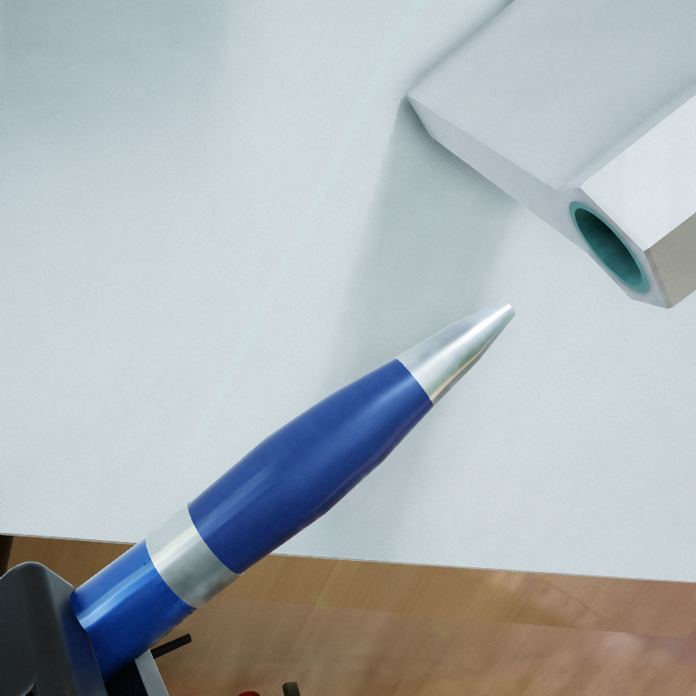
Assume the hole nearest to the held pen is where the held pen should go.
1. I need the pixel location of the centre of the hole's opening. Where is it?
[607, 247]
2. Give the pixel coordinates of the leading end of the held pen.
[508, 307]
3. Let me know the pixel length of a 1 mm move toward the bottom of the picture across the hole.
8.3
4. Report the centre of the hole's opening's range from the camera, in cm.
9.1 cm
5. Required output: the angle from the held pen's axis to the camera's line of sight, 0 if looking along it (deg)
73.9°
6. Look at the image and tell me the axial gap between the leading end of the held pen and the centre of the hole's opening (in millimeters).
13.7 mm
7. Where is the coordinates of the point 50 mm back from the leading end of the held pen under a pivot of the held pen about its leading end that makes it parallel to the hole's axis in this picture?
[201, 545]
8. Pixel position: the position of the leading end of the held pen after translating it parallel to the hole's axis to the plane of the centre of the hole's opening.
[599, 237]
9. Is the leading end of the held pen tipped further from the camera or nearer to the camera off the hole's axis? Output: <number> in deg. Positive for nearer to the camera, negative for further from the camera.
-9.8
